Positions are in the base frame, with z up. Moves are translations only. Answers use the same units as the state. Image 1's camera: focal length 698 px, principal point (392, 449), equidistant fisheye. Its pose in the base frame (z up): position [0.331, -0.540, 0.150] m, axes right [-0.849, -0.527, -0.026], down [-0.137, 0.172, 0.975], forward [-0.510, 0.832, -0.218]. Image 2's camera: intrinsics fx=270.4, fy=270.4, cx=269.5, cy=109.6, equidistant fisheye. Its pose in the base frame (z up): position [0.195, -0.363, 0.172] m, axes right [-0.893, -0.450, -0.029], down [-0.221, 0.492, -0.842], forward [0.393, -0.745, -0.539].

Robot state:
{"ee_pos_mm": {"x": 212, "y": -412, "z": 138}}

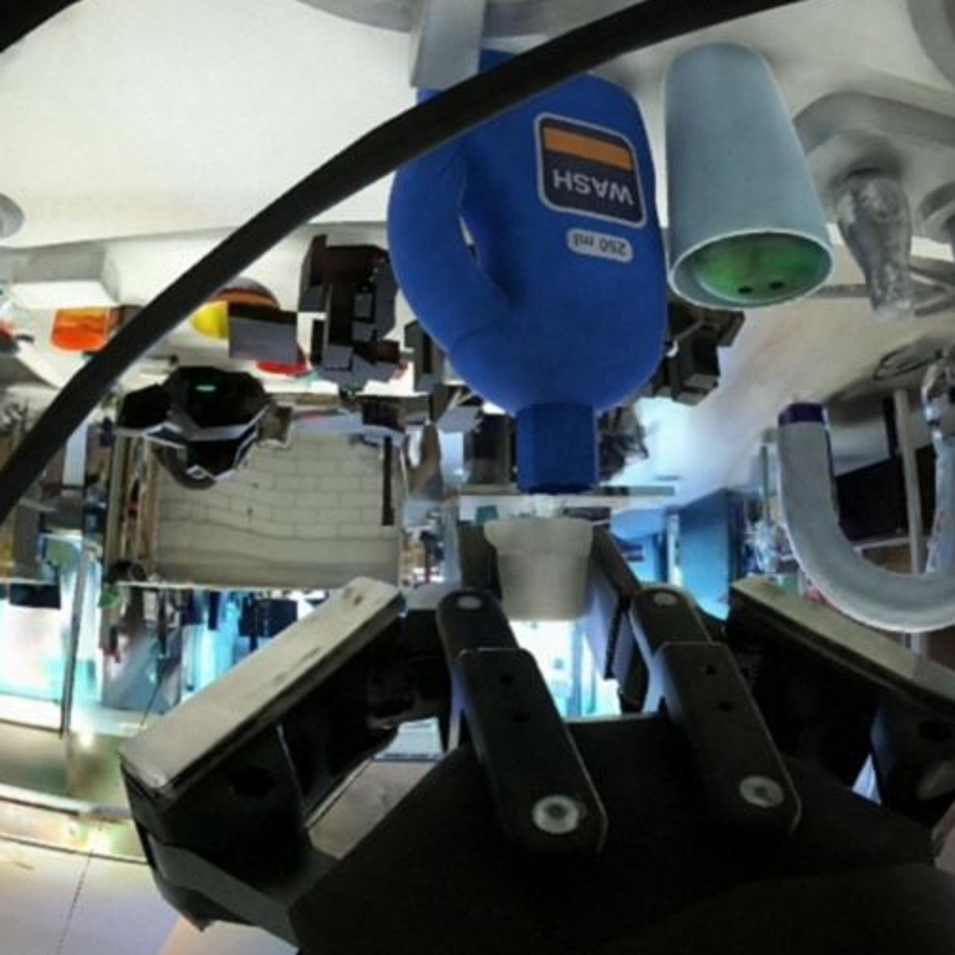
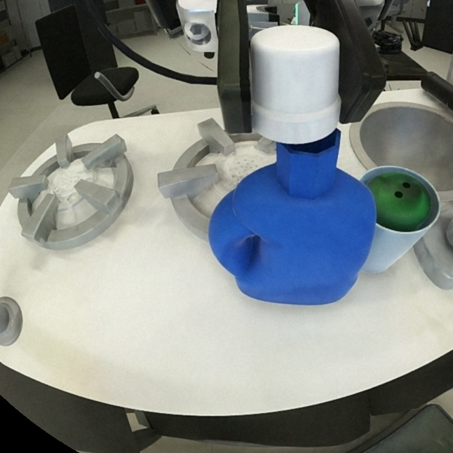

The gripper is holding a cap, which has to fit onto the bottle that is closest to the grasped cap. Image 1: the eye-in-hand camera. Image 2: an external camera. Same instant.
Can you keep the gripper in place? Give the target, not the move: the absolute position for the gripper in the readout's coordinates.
{"x": 212, "y": -412, "z": 138}
